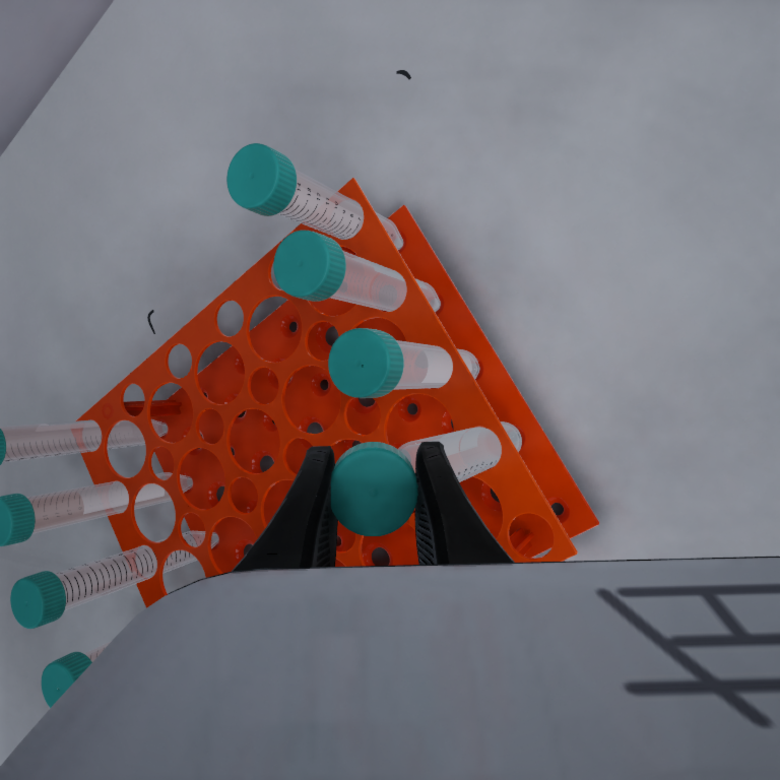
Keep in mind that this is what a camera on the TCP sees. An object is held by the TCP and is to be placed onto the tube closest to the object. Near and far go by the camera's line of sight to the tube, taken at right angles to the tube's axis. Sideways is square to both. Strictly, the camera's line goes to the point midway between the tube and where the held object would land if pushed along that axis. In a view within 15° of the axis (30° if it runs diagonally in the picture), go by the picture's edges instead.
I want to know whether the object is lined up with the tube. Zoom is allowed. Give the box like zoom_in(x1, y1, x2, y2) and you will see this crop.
zoom_in(300, 400, 490, 590)
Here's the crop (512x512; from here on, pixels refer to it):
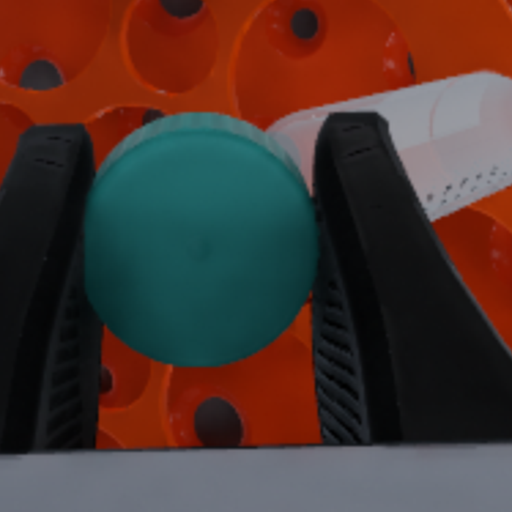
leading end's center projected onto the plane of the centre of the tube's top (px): (315, 187)
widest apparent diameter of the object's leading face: 234 px
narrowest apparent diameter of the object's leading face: 230 px
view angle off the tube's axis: 25°
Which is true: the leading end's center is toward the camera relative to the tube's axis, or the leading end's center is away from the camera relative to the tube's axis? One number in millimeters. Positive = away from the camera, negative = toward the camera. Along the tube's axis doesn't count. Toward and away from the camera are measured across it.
0
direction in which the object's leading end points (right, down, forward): [-0.02, -0.03, 1.00]
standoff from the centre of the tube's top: 27 mm
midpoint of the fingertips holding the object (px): (205, 183)
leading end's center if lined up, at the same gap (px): (199, 227)
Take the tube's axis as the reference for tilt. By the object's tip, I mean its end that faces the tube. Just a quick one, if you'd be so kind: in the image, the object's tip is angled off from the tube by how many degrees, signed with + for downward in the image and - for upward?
-10°
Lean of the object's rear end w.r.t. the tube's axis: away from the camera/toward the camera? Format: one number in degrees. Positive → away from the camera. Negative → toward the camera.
-25
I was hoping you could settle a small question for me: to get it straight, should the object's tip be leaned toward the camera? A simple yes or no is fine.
Yes
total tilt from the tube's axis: 27°
